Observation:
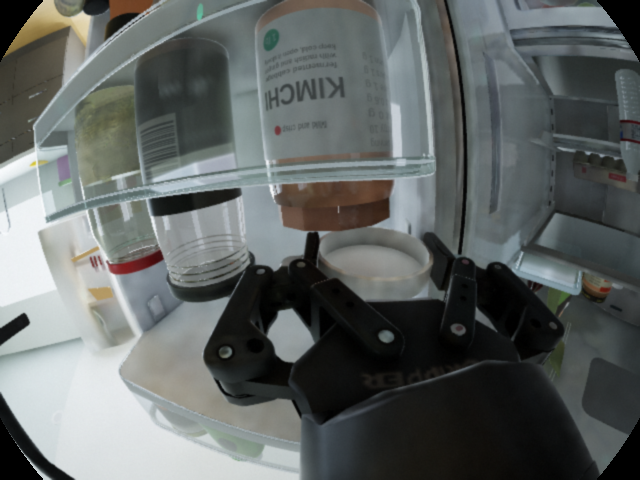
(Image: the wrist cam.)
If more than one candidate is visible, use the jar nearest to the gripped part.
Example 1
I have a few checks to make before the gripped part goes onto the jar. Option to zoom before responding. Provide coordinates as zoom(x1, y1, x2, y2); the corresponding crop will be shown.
zoom(260, 120, 540, 400)
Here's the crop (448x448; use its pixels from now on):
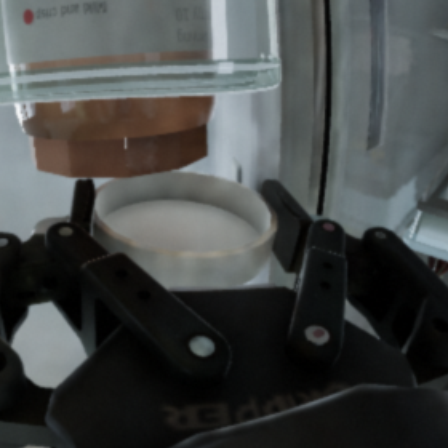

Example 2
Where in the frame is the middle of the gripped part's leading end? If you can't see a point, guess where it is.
x=183, y=203

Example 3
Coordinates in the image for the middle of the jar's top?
x=119, y=150

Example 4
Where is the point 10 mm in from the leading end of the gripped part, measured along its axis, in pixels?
x=181, y=226

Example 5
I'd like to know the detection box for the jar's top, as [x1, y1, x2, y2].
[32, 132, 208, 178]

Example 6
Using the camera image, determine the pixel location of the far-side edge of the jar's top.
x=124, y=132

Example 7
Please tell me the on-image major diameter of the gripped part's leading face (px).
191

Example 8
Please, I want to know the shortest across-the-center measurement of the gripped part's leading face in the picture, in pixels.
86

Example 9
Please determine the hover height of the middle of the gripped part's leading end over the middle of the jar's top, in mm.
21.5

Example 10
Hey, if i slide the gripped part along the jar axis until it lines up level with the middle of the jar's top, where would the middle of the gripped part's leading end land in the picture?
x=182, y=149

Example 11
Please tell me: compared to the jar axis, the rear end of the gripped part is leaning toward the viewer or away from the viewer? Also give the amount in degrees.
4 deg away

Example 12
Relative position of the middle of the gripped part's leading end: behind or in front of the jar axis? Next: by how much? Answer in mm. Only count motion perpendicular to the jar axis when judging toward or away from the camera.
Hard to tell from this view: probably between 10.0 mm in front and 1.0 mm behind. A closer look or another angle would help.
